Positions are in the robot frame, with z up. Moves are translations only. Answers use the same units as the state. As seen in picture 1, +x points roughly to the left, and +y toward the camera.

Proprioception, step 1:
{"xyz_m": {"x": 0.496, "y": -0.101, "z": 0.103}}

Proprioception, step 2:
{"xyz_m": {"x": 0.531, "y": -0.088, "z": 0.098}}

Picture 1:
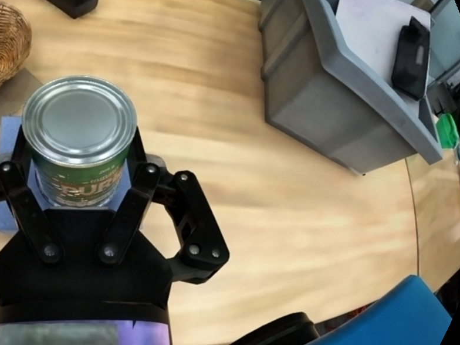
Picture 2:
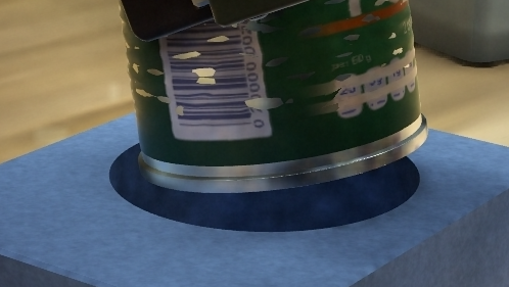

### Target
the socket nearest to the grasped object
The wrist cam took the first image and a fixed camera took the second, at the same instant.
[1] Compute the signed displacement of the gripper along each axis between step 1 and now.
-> {"x": 0.035, "y": 0.013, "z": -0.005}
